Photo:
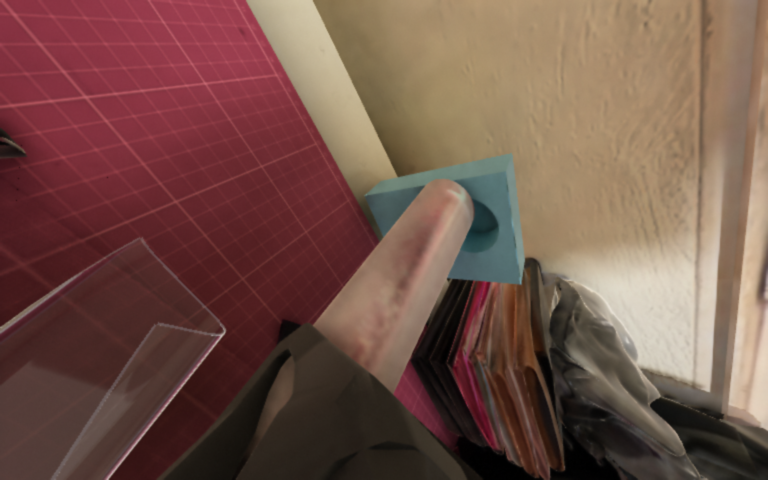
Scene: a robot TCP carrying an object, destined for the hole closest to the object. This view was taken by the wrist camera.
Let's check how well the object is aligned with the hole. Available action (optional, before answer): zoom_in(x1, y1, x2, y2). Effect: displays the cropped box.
zoom_in(280, 110, 580, 410)
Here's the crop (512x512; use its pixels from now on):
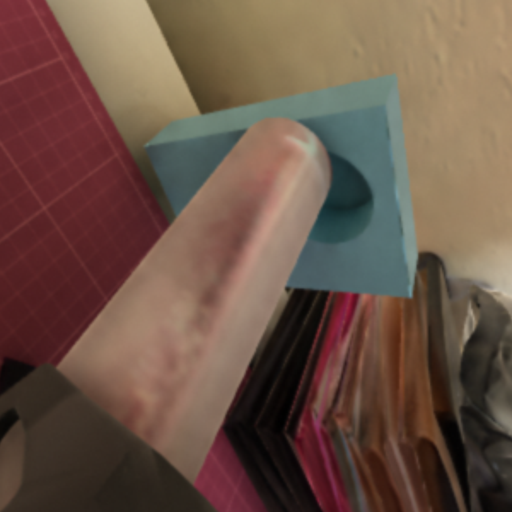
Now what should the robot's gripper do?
Move the object 18.7 mm right and 9.4 mm to the far side. Then slide it straight in.
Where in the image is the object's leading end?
(284, 166)
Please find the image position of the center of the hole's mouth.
(319, 199)
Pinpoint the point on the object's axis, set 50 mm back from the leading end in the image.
(236, 243)
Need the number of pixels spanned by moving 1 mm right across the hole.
2.5
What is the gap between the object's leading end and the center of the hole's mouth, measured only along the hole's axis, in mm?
2.1 mm
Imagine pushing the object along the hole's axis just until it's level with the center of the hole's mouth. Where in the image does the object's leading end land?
(285, 164)
